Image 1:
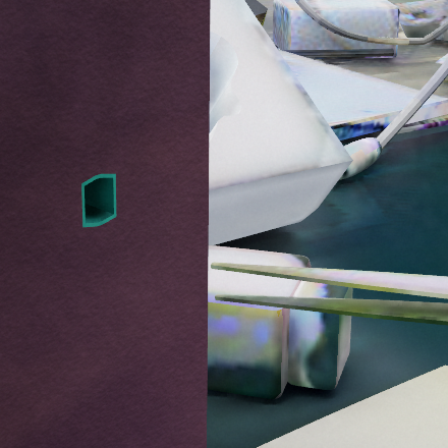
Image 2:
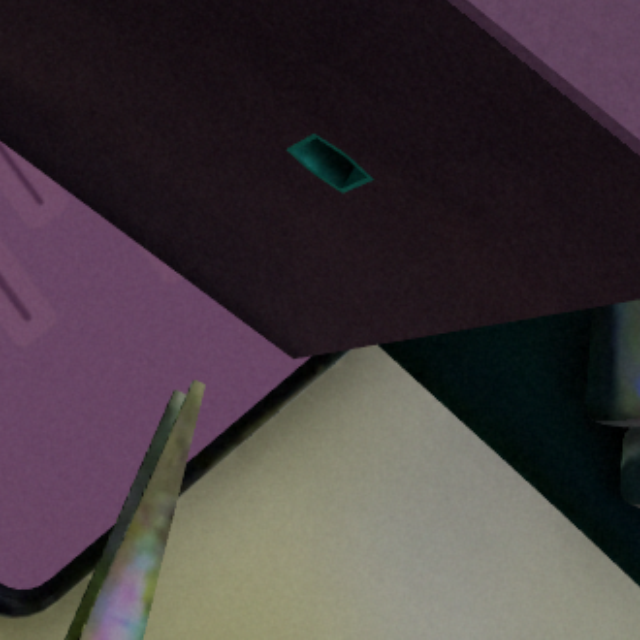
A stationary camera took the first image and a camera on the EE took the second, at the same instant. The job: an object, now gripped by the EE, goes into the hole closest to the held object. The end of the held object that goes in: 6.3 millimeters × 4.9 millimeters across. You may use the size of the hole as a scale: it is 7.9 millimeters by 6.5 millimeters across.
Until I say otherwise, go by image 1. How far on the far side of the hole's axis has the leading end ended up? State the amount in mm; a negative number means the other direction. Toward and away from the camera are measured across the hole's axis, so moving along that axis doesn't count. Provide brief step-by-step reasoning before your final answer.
Image 1: leading end at (214, 281), hole at (99, 200)
Image 2: leading end at (189, 386), hole at (329, 164)
Let g be the gap along the axis, d the offset away from image 1's camera, and s the offset downward in image 1
s ≈ 5.7 mm
In image 1 it looks 21.9 mm out along the axis: 0.69 g + 0.72 d - 0.01 s = 21.9
In image 2 it looks 0.6 mm across the axis (right is positive): 0.74 d - 0.68 s = 0.6
Solving: g = 25.5 mm, d = 6.0 mm
=> 6.0
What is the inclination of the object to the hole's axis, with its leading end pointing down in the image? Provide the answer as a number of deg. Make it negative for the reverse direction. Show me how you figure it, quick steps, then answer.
Leading end at (214, 281)
30 mm back along its center line: (382, 295)
If it were straight, that would be at (360, 339)
The difference has a component of 49.1 px up in the image
At about 6.76 px/mm, that's 49.1 / 6.76 = 7.3 mm
Its back end leans asin(7.3 / 30) = 14° that way, so its leading end points down in the image
=> 14
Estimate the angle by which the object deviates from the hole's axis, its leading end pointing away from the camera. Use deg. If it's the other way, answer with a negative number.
-6
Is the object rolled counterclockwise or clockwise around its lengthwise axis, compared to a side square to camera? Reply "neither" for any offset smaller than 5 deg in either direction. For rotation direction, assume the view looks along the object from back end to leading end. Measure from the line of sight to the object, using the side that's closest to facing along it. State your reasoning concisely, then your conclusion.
Across its leading end, its midline runs from (211, 262) to (216, 299)
Square to the camera, that would run from (215, 261) to (212, 300)
So it's rolled about 21° counterclockwise
=> Counterclockwise
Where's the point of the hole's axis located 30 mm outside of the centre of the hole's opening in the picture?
(225, 246)
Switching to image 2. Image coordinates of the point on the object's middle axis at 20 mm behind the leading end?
(126, 572)
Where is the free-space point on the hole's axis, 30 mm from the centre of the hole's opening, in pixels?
(168, 408)
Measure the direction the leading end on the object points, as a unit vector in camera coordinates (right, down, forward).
[0.32, -0.88, 0.35]
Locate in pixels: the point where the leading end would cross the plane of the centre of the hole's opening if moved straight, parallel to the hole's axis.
(317, 191)
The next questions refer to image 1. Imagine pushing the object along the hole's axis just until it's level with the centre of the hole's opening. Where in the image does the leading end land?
(110, 240)
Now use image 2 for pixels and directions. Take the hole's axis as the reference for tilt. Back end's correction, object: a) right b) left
b
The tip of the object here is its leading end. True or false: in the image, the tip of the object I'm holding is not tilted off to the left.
False
